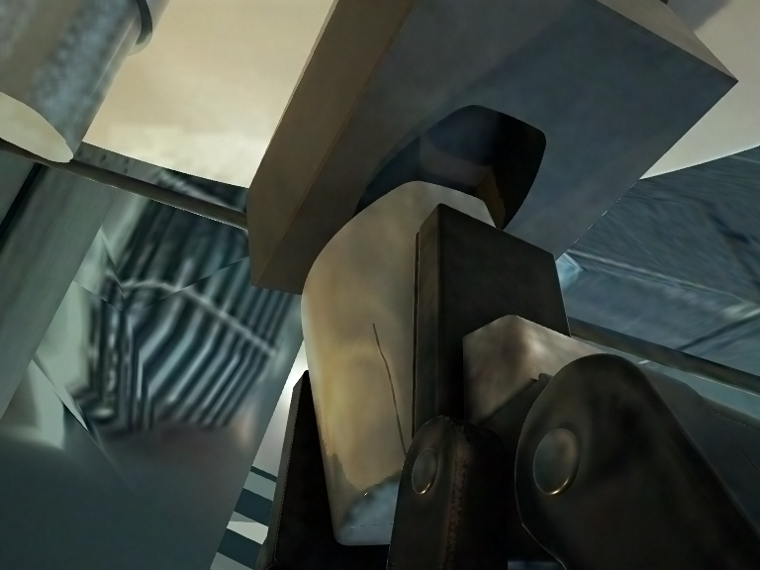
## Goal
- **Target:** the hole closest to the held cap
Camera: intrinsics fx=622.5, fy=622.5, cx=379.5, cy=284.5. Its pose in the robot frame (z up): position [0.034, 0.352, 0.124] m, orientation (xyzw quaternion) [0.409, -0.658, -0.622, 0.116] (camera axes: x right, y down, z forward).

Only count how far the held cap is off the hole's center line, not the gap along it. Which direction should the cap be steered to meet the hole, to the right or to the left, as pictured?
It should be steered to the right.
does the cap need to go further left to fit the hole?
no
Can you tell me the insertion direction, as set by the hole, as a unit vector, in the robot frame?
[0.01, 0.65, -0.76]
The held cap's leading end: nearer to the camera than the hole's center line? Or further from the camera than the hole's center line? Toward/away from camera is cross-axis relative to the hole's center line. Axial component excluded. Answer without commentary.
further
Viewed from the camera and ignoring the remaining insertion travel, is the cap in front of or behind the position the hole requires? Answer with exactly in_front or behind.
behind
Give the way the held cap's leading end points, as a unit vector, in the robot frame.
[0.02, 0.65, -0.76]
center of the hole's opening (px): (439, 210)
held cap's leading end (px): (388, 271)
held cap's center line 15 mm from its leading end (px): (404, 335)
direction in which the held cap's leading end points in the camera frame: [-0.18, -0.77, 0.61]
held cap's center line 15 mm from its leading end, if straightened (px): (403, 334)
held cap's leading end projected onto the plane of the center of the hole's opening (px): (378, 234)
